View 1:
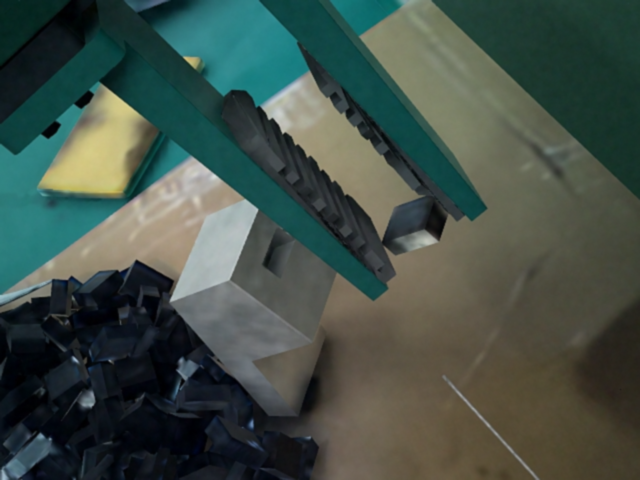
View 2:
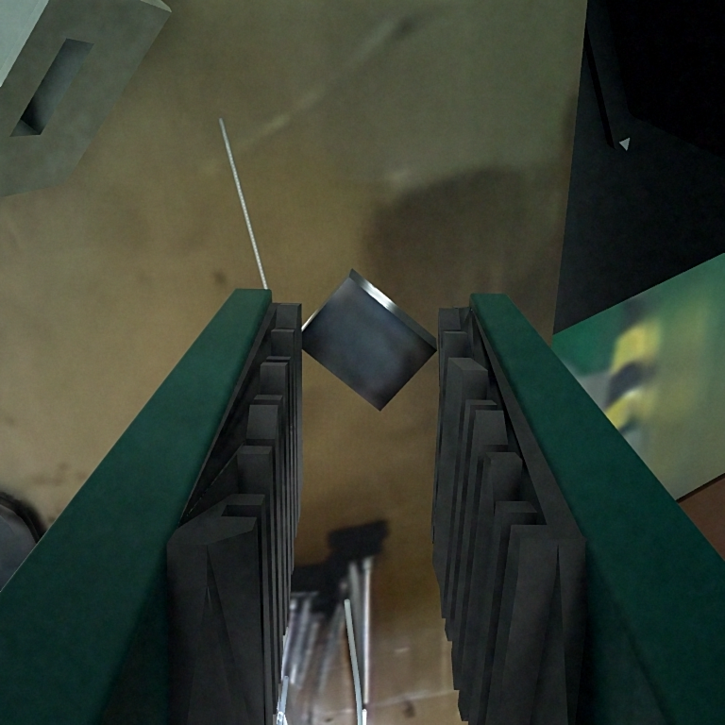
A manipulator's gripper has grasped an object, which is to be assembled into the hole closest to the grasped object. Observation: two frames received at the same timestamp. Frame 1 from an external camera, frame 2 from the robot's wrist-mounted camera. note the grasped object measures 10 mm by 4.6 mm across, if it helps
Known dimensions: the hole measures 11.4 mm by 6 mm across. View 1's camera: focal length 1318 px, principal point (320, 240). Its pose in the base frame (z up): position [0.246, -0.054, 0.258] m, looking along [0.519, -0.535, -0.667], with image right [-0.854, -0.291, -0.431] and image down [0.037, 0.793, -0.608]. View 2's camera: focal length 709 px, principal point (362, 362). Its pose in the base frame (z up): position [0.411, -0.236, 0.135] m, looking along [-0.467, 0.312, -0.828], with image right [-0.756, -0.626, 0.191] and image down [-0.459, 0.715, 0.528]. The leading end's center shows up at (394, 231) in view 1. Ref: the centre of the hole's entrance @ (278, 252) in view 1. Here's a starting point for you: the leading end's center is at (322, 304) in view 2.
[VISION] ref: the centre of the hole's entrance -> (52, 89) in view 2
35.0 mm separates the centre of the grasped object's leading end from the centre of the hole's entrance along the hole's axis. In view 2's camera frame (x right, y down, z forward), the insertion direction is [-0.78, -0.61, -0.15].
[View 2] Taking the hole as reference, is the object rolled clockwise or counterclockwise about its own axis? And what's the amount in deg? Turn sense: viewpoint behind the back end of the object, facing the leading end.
1° clockwise
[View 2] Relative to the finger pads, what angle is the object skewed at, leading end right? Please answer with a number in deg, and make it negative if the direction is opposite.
-51
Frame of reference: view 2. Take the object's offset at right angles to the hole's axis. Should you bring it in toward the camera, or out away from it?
In toward the camera
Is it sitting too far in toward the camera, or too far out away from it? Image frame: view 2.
Too far out away from it
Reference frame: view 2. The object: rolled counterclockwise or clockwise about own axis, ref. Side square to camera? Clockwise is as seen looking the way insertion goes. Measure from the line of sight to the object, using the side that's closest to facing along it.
Counterclockwise
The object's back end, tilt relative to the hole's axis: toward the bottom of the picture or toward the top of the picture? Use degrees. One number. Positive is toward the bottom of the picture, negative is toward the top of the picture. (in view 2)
+1
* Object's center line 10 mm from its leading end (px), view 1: (427, 220)
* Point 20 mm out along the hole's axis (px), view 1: (335, 230)
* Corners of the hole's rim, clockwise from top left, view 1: (277, 225), (295, 240), (280, 279), (261, 264)
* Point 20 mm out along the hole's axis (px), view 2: (212, 217)
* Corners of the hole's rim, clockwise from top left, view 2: (66, 38), (94, 43), (40, 134), (9, 136)
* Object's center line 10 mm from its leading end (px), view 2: (389, 358)
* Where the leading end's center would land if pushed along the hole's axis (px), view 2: (68, 101)
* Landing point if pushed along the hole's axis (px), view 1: (291, 268)
